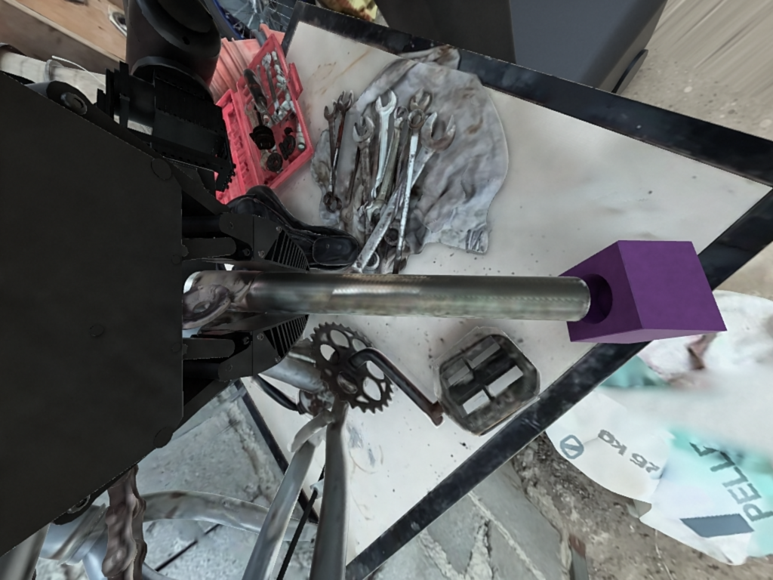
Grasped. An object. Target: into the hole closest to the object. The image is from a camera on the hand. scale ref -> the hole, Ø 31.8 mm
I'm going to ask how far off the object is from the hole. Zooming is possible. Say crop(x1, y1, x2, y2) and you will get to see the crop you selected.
crop(410, 180, 670, 440)
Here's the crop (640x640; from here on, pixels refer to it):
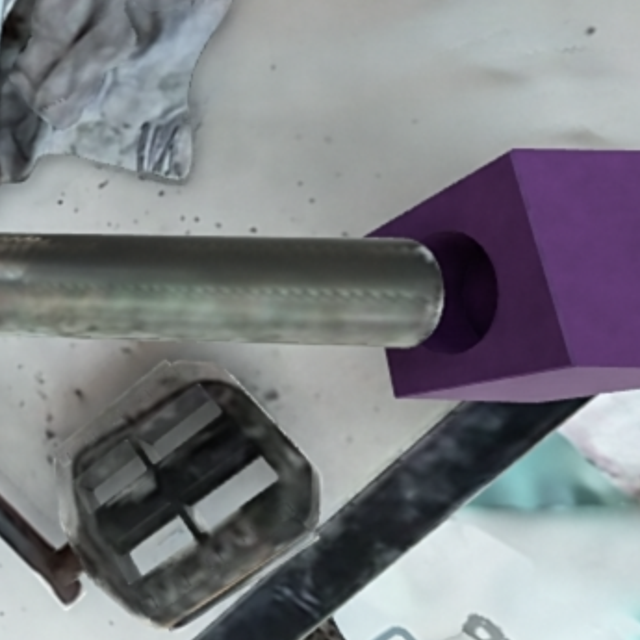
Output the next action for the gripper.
Tilt the object's rear end 2 deg closer to the camera, pivoting on its leading end. Shift the object 1.8 mm farther from the camera. Then slide it straight in.
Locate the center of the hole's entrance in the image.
[443, 292]
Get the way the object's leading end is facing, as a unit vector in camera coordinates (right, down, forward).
[1.00, 0.02, -0.07]
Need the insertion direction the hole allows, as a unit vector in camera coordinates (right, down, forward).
[1.00, 0.02, -0.03]
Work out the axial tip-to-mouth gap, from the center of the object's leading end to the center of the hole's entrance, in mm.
11.1
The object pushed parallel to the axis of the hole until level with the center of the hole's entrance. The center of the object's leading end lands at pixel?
[449, 293]
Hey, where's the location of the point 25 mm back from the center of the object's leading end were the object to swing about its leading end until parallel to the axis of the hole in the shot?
[304, 290]
